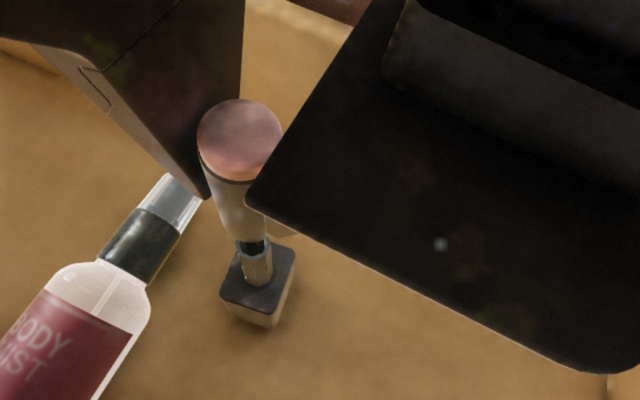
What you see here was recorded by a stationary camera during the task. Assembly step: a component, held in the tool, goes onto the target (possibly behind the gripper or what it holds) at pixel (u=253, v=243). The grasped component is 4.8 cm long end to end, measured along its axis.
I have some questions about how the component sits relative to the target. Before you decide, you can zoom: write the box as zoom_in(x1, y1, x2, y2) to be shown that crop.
zoom_in(150, 90, 400, 340)
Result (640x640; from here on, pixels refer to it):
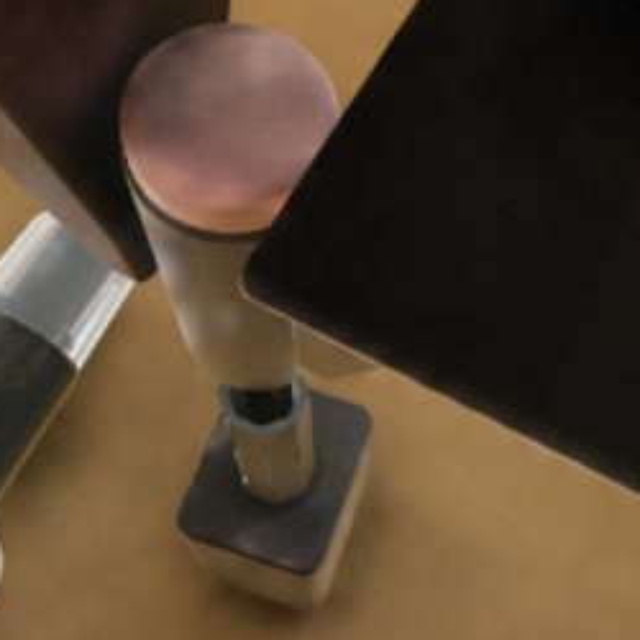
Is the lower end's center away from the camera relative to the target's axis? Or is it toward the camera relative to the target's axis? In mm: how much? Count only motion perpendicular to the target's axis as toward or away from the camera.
2.3 mm toward
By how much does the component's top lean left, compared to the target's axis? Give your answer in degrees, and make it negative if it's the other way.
-0.2
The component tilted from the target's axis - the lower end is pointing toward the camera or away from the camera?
Away
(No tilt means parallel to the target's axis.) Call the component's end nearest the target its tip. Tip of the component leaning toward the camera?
No
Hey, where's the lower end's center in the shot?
x=259, y=316
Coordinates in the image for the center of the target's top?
x=263, y=392
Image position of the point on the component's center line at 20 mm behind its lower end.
x=250, y=251
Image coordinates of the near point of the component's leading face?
x=272, y=389
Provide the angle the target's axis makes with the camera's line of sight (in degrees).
19.8
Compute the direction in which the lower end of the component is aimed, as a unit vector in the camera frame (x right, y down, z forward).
[-0.12, 0.34, 0.93]
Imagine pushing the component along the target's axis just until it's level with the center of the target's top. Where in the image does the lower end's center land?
x=274, y=406
